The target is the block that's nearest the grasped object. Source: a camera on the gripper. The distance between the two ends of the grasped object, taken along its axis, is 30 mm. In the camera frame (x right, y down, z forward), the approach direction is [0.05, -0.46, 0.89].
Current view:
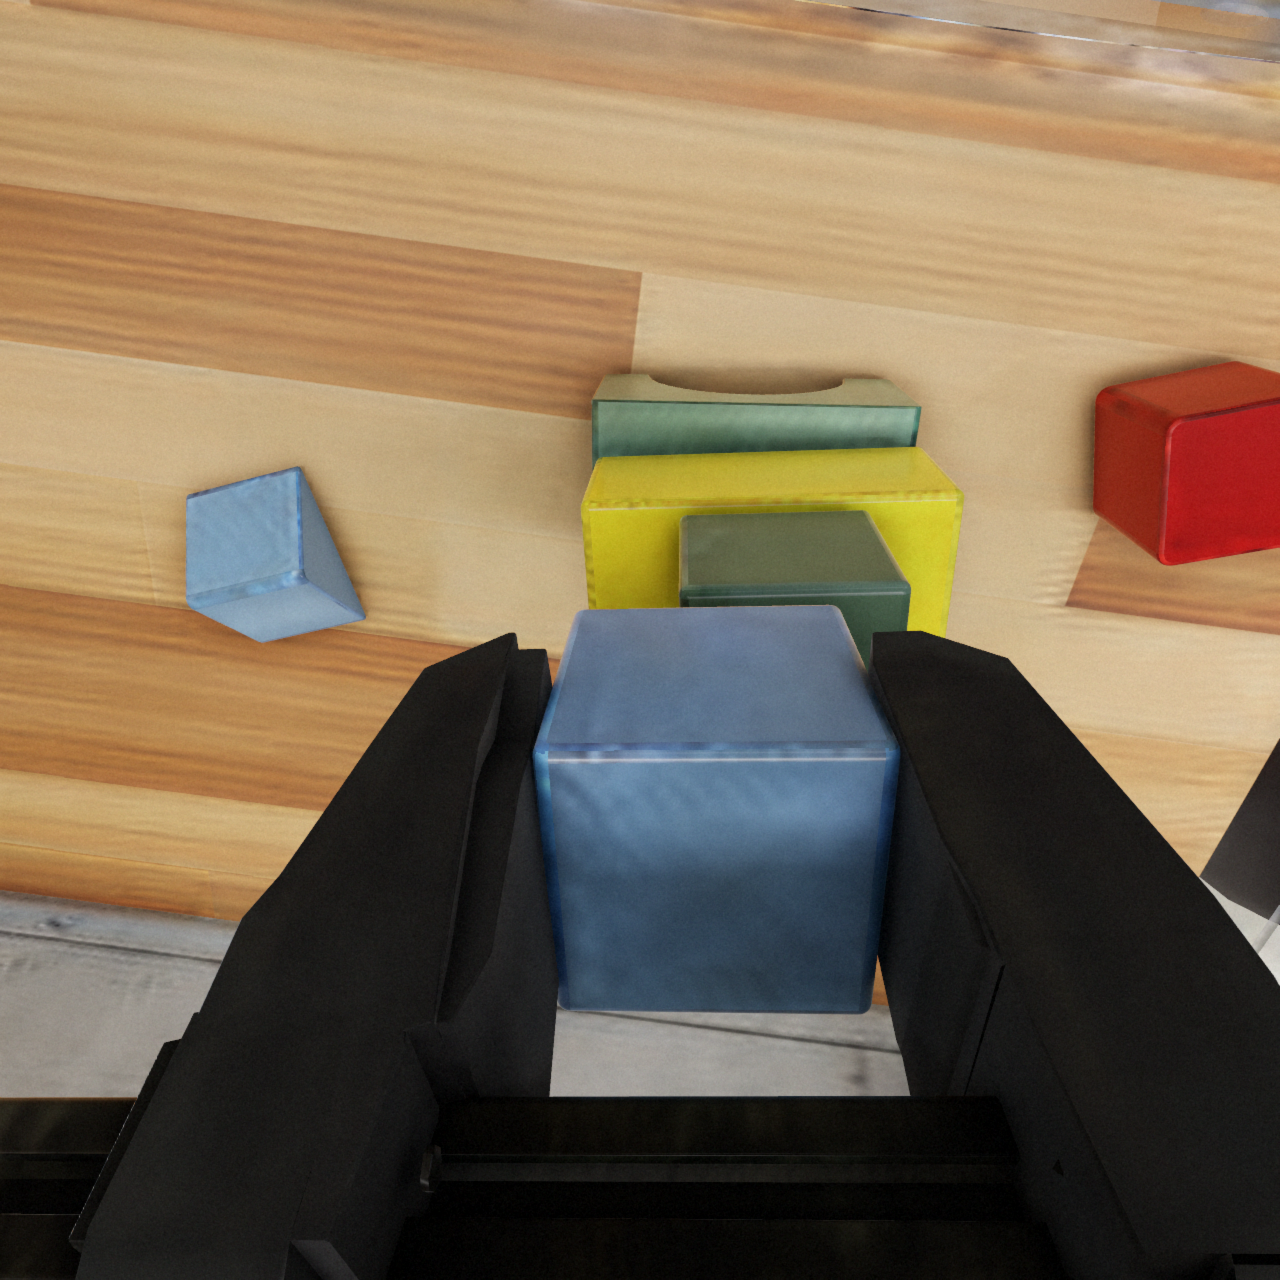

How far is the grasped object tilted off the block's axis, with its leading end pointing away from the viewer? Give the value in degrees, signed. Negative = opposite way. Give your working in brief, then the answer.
Leading end at (705, 717)
30 mm back along its center line: (715, 894)
If it were straight, that would be at (712, 906)
The difference has a component of 12.1 px toward the viewer
At about 8.94 px/mm, that's 12.1 / 8.94 = 1.4 mm
Its back end leans asin(1.4 / 30) = 3° that way, so its leading end points away from the viewer
Answer: 3
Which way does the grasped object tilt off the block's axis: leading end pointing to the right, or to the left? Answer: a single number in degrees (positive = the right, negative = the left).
-1
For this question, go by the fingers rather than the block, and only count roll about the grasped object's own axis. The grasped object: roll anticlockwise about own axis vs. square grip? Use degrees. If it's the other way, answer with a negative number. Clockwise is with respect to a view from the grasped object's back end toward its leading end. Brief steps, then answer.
Across its leading end, its midline runs from (581, 718) to (832, 716)
Square in the fingers, that would run from (581, 721) to (832, 713)
So it's rolled about 2° clockwise
Answer: -2
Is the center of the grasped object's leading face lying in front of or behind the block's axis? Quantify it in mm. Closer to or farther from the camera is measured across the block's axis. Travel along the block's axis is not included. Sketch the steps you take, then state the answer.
Leading end at (705, 717), block at (791, 688)
Gap along the axis ≈ 14.1 mm
Pushed straight on, it lands at (703, 660)
Its miss has a component of 38.4 px toward the viewer
Scale that way ≈ 6.61 px/mm
Offset = 38.4 / 6.61 = 5.8 mm
Answer: in front, 5.8 mm
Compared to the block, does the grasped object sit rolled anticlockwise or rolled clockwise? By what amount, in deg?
clockwise, 1°
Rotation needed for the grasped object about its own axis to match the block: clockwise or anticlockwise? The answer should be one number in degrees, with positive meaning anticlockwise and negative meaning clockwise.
1
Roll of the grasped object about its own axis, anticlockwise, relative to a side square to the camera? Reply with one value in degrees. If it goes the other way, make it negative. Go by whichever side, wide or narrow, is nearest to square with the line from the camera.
-3
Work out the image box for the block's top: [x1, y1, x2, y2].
[677, 583, 915, 779]
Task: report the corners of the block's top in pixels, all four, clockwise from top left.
(677, 589), (915, 583), (894, 778), (683, 779)
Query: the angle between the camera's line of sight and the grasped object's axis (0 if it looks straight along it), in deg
30°
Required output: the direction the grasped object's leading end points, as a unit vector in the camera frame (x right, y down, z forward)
[0.04, -0.41, 0.91]
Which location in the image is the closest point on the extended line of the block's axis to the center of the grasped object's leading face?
(804, 748)
